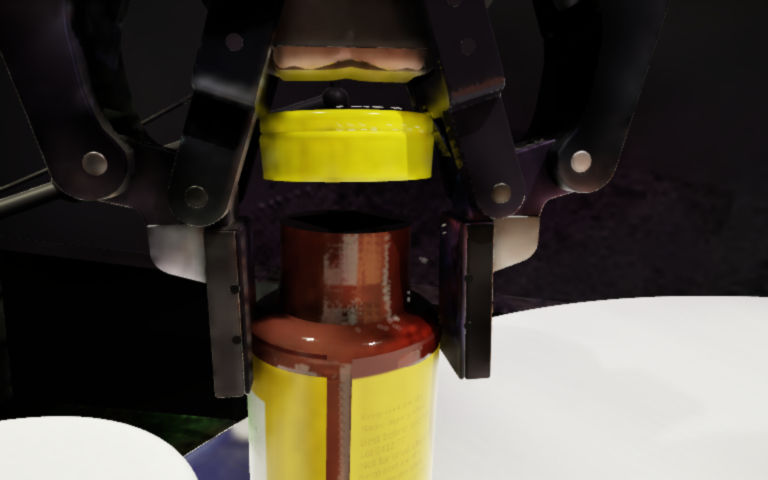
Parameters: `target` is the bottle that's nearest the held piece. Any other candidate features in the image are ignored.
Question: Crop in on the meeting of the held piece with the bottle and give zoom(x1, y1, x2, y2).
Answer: zoom(220, 50, 490, 320)
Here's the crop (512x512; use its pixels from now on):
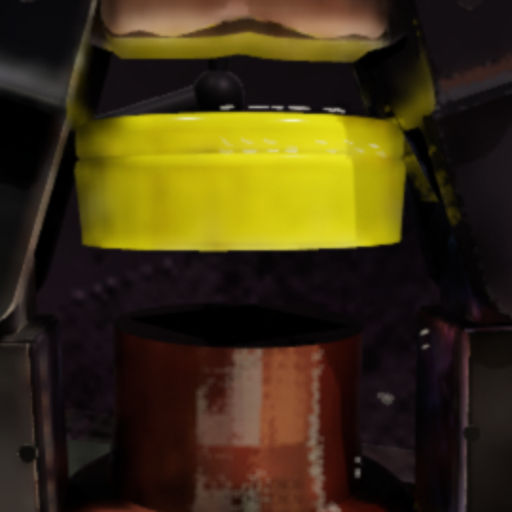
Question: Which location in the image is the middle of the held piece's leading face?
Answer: (243, 240)
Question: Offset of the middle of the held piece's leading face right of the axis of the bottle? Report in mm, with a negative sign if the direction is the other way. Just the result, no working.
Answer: 0
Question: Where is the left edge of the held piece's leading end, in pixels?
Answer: (84, 242)
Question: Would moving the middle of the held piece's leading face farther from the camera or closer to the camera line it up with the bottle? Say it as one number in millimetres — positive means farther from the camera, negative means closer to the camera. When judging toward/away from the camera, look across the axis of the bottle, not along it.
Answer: +2
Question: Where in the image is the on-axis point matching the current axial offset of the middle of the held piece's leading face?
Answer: (240, 239)
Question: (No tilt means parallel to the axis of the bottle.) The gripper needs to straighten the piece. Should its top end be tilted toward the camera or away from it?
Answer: toward
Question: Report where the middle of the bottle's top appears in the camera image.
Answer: (239, 322)
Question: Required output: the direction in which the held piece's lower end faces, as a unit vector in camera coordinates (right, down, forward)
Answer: [0.01, 0.98, 0.18]
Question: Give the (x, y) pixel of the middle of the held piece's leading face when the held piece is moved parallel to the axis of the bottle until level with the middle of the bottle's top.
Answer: (242, 324)
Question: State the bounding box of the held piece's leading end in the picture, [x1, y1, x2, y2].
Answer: [83, 233, 400, 250]
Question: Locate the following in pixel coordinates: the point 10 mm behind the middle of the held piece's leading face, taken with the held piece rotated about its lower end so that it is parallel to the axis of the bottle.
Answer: (244, 159)
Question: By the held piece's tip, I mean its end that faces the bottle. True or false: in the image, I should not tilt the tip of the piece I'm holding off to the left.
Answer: False
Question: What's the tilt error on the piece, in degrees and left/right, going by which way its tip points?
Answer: 2° right
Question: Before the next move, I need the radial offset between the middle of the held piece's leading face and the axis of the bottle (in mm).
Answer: 2
